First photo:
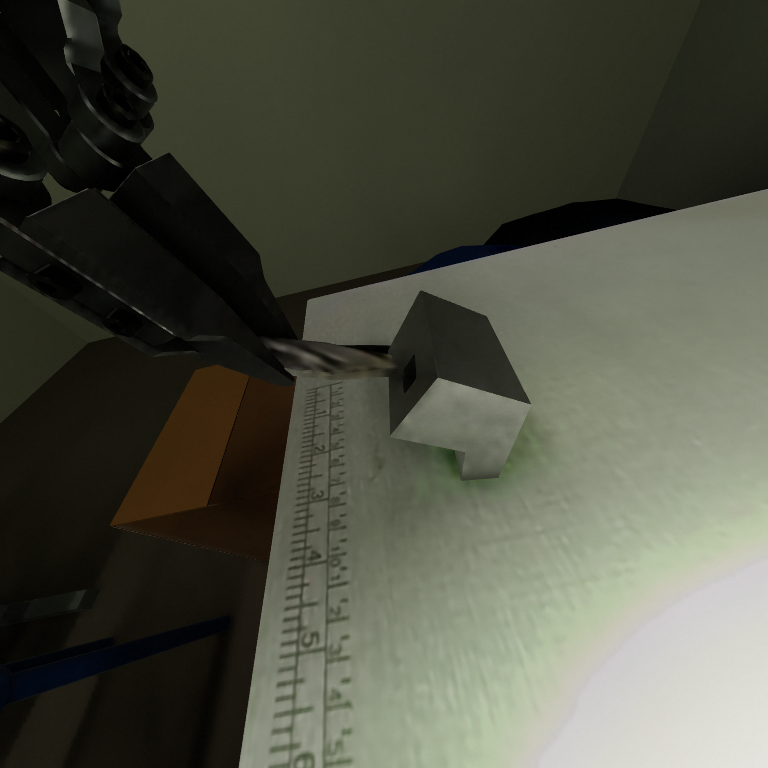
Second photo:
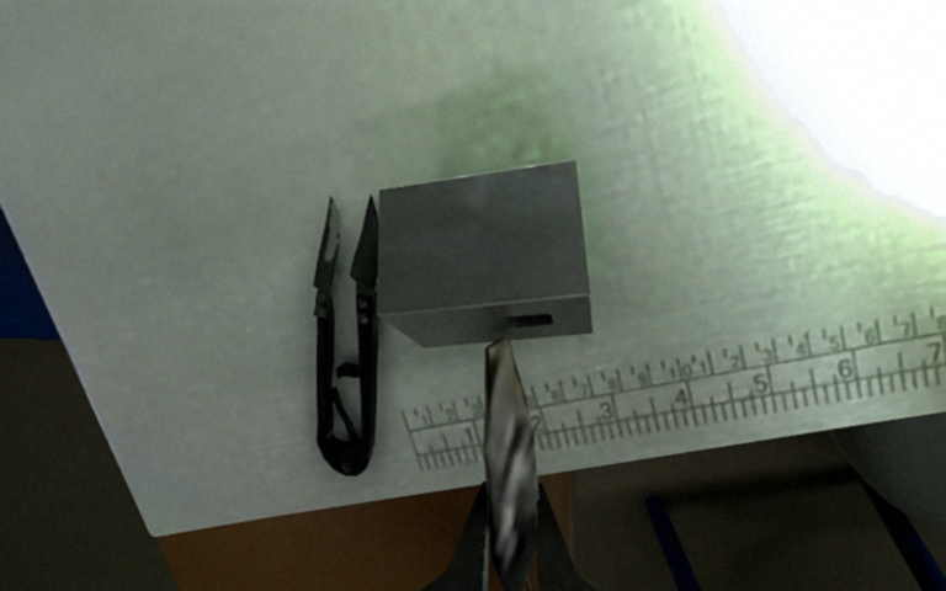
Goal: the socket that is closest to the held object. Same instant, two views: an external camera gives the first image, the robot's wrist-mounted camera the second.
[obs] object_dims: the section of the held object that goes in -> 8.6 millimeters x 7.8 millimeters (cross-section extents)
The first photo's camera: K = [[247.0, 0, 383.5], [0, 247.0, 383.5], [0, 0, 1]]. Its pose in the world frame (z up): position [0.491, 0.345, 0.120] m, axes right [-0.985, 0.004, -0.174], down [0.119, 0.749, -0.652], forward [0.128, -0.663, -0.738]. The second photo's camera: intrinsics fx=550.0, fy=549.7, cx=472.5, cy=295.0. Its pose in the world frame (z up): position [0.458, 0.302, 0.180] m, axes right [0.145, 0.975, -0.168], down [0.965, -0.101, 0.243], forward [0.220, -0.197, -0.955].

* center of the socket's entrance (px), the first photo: [409, 374]
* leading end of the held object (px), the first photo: [397, 369]
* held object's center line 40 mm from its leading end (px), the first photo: [285, 354]
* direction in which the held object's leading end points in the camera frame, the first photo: [0.99, 0.13, 0.08]
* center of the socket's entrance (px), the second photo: [528, 320]
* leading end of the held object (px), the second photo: [501, 334]
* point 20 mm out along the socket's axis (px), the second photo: [535, 410]
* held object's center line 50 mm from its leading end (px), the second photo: [511, 550]
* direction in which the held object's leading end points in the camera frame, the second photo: [-0.04, -1.00, 0.08]
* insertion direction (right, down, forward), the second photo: [-0.03, -0.95, 0.32]
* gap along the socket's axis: 1.1 mm
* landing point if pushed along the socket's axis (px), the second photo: [501, 330]
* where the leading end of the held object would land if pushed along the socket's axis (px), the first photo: [400, 370]
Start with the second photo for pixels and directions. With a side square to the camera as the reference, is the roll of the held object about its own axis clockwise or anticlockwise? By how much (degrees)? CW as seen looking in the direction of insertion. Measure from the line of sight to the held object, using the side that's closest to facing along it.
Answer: clockwise, 8 degrees
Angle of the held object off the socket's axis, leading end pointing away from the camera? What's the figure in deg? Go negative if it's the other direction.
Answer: -14
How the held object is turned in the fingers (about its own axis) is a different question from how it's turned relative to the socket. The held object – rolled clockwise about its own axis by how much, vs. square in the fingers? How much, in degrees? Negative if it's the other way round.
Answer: 9
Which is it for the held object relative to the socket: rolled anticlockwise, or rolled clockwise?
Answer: clockwise
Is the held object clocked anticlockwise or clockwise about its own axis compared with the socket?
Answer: clockwise
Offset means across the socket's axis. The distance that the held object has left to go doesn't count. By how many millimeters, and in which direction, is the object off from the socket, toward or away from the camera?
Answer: 7.1 mm away from the camera
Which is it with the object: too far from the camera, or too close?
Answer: Too far from the camera, 7.1 mm.
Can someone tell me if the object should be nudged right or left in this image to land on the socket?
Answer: It should be nudged right.
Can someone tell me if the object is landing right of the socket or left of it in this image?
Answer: It's landing left of it.
